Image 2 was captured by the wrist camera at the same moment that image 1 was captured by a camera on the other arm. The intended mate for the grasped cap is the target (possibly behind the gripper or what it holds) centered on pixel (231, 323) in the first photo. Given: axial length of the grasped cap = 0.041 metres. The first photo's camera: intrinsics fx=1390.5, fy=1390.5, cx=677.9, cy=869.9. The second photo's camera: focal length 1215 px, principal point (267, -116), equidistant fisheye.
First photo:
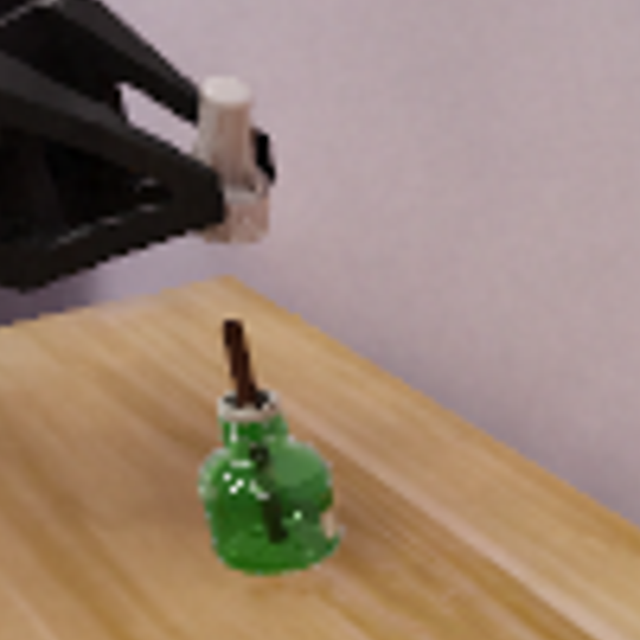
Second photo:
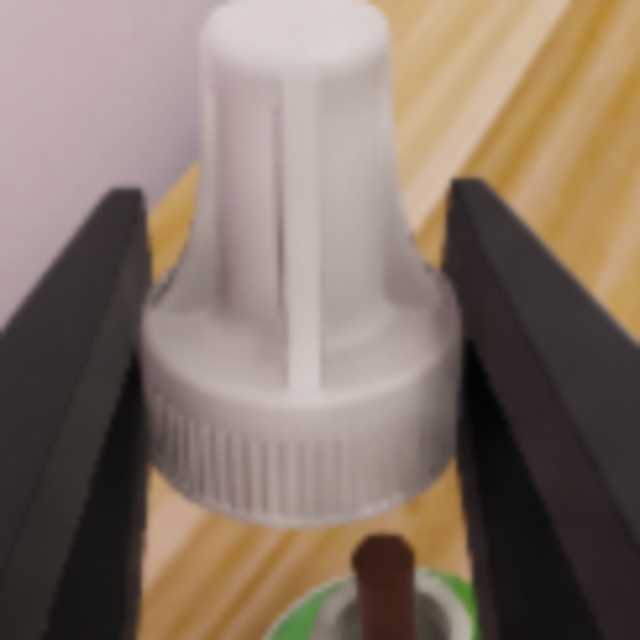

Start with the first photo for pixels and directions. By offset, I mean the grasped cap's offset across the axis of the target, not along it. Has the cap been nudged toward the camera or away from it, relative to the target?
Away from it
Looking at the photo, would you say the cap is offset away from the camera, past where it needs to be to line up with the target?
Yes
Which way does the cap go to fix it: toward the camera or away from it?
Toward the camera, 5 mm.
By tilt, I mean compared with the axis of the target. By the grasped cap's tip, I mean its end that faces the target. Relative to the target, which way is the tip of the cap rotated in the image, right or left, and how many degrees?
Left, 14 degrees
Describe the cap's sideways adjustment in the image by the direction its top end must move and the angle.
Left, 14°
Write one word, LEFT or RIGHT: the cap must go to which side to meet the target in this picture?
LEFT
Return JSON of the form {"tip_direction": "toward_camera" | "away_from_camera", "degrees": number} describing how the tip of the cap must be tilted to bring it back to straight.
{"tip_direction": "toward_camera", "degrees": 16}
